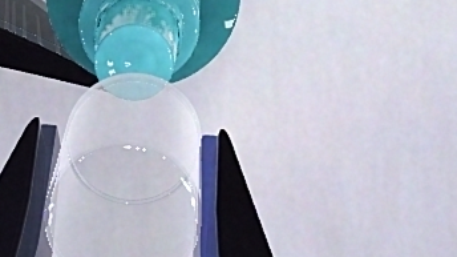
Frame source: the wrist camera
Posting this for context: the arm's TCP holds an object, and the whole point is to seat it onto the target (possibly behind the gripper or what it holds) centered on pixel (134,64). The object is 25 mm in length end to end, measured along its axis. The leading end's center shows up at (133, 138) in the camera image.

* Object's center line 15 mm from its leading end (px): (127, 182)
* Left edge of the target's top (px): (93, 58)
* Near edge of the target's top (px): (139, 25)
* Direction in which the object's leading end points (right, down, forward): [-0.03, -0.12, 0.99]
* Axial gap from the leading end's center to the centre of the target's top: 0.0248 m
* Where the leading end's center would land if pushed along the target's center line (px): (141, 78)
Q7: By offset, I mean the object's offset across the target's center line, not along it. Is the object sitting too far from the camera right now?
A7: Yes
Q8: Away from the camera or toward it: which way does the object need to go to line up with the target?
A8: toward
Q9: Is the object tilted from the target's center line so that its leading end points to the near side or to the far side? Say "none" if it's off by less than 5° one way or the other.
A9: none
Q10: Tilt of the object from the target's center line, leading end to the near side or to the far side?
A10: Far side
